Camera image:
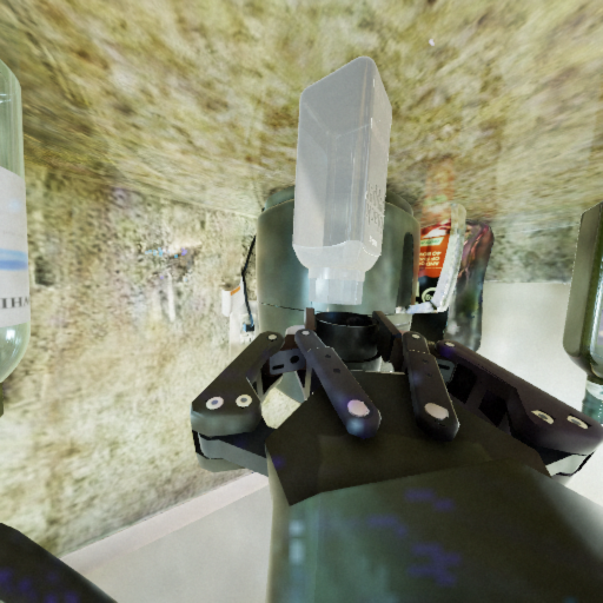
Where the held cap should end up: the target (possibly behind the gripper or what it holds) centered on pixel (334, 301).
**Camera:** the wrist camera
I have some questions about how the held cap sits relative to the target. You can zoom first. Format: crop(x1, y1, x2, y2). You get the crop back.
crop(290, 240, 460, 410)
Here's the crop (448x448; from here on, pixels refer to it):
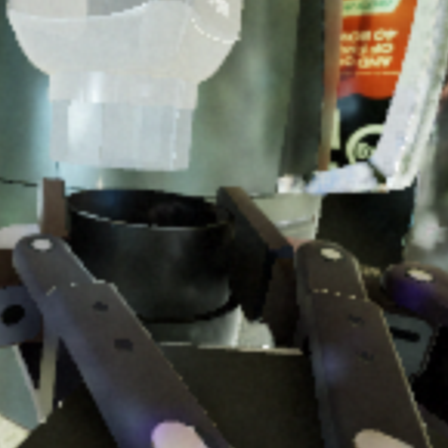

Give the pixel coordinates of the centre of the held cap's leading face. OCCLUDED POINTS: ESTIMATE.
[146, 204]

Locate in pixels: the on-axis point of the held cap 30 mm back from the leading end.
[138, 307]

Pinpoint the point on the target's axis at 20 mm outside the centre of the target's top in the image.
[112, 229]

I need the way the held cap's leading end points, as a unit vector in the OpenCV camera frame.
[0.04, -0.99, -0.15]

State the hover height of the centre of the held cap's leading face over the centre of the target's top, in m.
0.0101 m

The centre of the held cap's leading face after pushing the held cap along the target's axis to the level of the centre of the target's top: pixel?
[148, 167]

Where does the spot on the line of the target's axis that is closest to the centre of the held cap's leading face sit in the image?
[114, 196]

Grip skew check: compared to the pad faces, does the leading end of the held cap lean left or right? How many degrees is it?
0°

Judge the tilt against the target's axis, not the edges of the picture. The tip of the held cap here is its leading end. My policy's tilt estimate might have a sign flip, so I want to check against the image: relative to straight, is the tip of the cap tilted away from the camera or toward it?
The tip is tilted toward the camera.

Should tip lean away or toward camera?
away

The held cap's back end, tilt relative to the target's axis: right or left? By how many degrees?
0°

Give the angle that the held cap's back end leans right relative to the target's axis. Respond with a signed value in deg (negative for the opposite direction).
0
